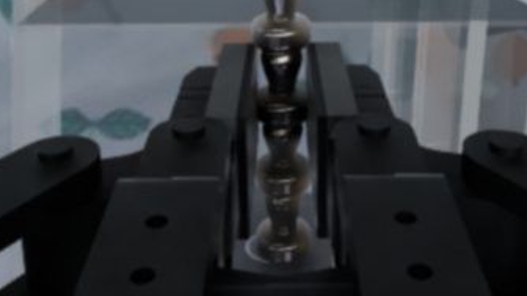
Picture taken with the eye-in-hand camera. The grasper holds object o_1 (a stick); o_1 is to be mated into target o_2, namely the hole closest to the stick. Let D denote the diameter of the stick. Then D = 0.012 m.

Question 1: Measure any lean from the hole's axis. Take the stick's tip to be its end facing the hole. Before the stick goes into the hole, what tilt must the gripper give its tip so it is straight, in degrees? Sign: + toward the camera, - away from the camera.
+6°
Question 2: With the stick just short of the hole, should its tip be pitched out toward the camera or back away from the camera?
Out toward the camera
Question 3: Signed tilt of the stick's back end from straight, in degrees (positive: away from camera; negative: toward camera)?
-6°
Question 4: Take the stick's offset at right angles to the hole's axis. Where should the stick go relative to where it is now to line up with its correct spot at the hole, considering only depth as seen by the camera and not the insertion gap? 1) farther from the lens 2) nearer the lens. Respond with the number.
1
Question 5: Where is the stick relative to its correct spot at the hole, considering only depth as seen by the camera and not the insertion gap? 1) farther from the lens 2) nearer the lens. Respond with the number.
2
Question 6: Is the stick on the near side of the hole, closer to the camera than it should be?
Yes
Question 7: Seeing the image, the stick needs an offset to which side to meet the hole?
The left
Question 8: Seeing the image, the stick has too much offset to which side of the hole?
The right
